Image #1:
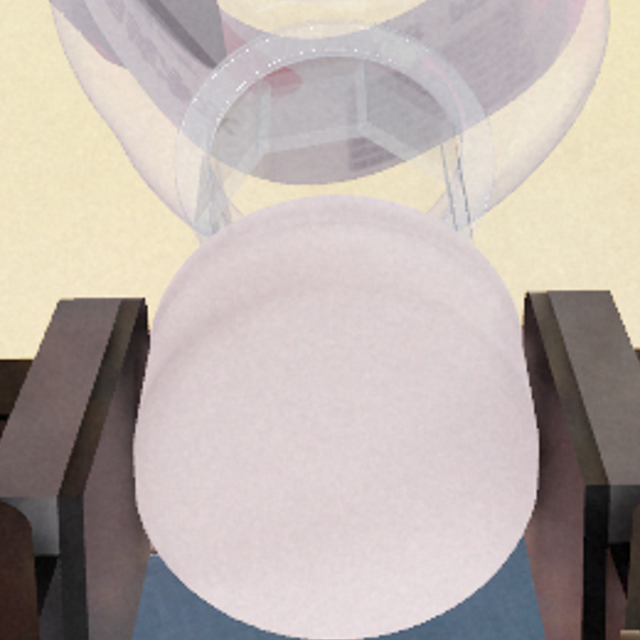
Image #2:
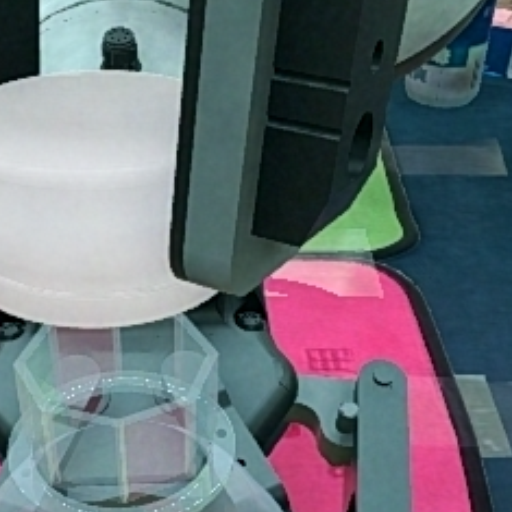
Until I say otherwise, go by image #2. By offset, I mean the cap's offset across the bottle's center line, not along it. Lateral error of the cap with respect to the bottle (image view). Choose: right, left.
Left
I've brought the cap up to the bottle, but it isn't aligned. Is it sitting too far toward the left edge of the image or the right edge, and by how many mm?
The left edge, 1 mm
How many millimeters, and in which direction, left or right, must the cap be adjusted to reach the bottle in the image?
1 mm, right
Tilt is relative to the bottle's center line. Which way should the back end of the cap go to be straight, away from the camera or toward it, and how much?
Toward the camera, 2 degrees.
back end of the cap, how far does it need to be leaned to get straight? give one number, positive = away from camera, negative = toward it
-2°
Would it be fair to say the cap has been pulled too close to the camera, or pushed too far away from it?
pulled
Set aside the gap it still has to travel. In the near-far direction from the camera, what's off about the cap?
It's too near the camera.
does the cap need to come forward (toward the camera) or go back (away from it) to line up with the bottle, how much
back, 1 mm
